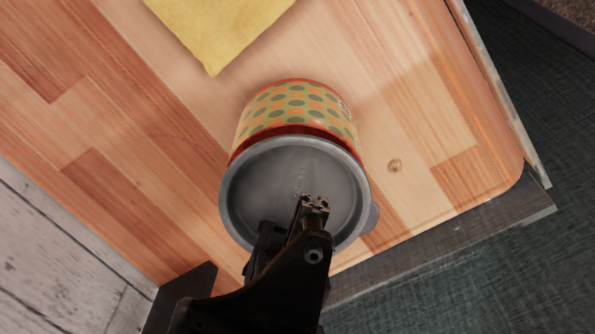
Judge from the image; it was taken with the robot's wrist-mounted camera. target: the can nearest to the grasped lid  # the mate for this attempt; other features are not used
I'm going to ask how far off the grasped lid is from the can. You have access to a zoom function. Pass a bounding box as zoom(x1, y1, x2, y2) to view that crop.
zoom(160, 60, 390, 290)
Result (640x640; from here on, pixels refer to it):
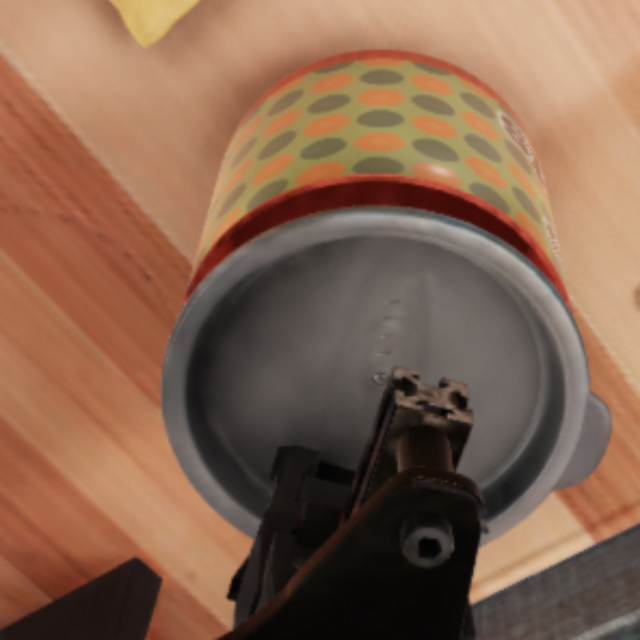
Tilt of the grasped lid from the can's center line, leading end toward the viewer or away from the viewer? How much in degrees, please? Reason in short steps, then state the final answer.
Leading end at x=375, y=382
10 mm back along its center line: x=376, y=417
If it were straight, that would be at x=374, y=421
The difference has a component of 3.0 px toward the viewer
At about 5.26 px/mm, that's 3.0 / 5.26 = 0.6 mm
Its rear end leans asin(0.6 / 10) = 3° that way, so its leading end points away from the viewer
=> Away, 3 deg
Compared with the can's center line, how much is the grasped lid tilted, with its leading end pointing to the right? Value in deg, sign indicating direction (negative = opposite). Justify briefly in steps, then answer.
Leading end at x=375, y=382
10 mm back along its center line: x=376, y=417
If it were straight, that would be at x=374, y=421
The difference has a component of 1.6 px to the right
At about 6.58 px/mm, that's 1.6 / 6.58 = 0.2 mm
Its rear end leans asin(0.2 / 10) = 1° that way, so its leading end points to the left
=> -1
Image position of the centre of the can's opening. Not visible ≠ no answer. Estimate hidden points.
x=377, y=352
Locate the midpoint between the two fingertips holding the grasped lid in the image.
x=326, y=523
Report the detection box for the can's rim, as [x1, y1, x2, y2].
[187, 183, 569, 497]
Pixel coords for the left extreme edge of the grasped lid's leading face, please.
x=199, y=379
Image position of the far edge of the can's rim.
x=372, y=499
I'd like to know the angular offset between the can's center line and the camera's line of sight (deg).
34 deg
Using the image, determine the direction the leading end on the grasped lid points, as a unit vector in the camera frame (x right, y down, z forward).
[-0.01, -0.47, 0.88]
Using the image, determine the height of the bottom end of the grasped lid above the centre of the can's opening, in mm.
4.4 mm
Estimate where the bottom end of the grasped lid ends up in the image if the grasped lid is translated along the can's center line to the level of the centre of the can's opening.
x=376, y=367
